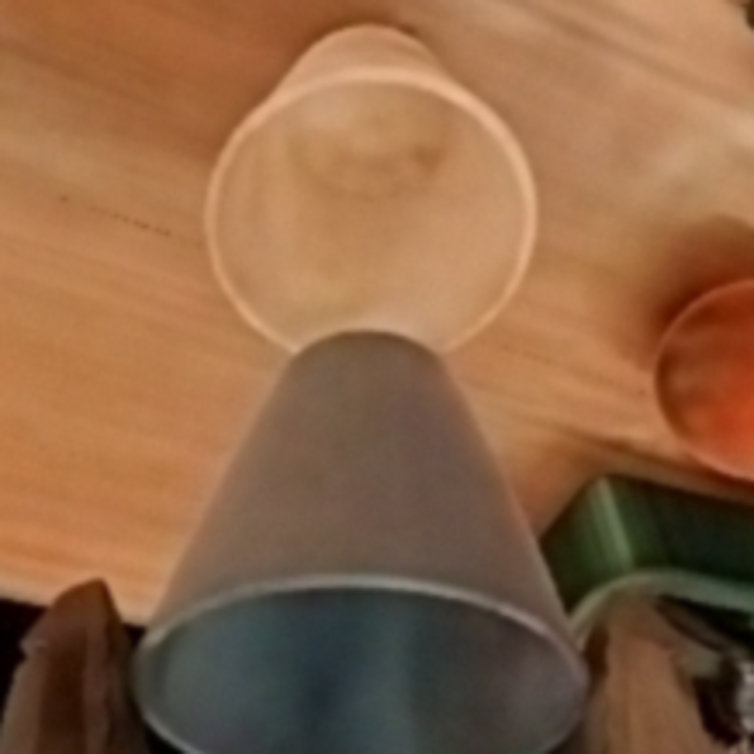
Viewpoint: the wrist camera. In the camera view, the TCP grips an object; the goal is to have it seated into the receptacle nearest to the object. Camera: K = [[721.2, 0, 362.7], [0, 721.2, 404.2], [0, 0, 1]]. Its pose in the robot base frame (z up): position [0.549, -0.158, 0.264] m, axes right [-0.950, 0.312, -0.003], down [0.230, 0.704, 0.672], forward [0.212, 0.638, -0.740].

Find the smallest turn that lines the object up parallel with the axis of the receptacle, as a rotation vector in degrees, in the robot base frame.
[0, -1, 0]

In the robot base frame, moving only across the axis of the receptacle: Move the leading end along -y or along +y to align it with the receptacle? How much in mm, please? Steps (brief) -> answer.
Move right ≈ 1.3 mm, along [-0.95, 0.30, 0.00]
Move to the far side ≈ -28.1 mm, along [0.30, 0.95, 0.00]
y: 1.3 × 0.3 + -28.1 × 0.95 = -26.3 mm
Final answer: -y, 26.3 mm

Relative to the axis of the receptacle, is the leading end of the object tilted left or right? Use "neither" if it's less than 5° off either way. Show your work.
Leading end at [366, 400]
50 mm back along its center line: [362, 558]
If it were straight, that would be at [367, 557]
The difference has a component of 4.2 px left
At about 4.71 px/mm, that's 4.2 / 4.71 = 0.9 mm
Its rear end leans asin(0.9 / 50) = 1° that way, so its leading end points right
Final answer: neither

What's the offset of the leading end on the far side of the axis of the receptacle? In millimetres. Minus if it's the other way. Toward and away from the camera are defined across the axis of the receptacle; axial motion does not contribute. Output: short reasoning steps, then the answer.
Leading end at [366, 400], receptacle at [370, 242]
Gap along the axis ≈ 32.5 mm
Pushed straight in, it lands at [366, 327]
Its miss has a component of 84.1 px to the far side
Scale that way ≈ 3.0 px/mm
Offset = 84.1 / 3.0 = 28.0 mm
Final answer: 28.0

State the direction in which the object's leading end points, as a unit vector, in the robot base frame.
[-0.02, 0.00, -1.00]

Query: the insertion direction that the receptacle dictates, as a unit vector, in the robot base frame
[0.00, 0.00, -1.00]

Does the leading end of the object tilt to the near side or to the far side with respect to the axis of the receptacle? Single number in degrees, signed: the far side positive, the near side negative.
0

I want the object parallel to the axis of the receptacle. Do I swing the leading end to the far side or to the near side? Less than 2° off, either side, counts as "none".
none
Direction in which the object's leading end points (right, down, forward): [0.02, -0.68, 0.74]
